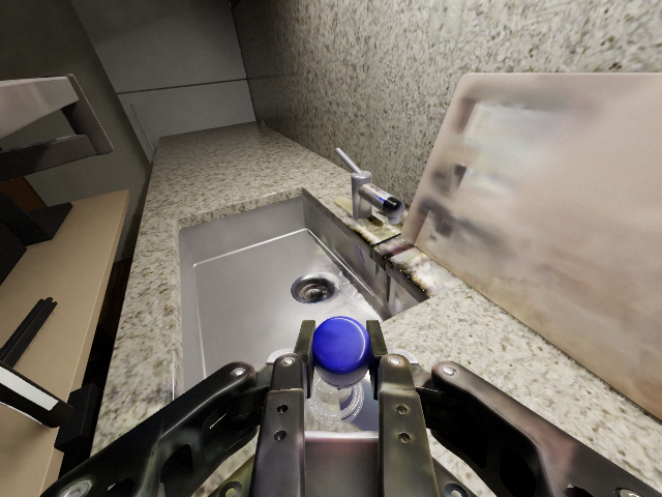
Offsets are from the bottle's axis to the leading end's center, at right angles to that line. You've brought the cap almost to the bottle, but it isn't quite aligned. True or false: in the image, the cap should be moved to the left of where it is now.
True

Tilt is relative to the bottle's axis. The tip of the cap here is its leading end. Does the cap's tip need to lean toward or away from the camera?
It needs to lean toward the camera.

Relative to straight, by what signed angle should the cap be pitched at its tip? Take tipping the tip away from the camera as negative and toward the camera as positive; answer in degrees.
+10°

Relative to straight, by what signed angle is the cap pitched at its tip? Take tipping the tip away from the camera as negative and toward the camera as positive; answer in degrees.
-10°

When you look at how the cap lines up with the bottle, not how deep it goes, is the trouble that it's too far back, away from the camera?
Yes

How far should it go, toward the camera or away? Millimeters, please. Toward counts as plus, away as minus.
+1.9 mm

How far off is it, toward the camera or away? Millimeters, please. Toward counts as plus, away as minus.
-1.9 mm
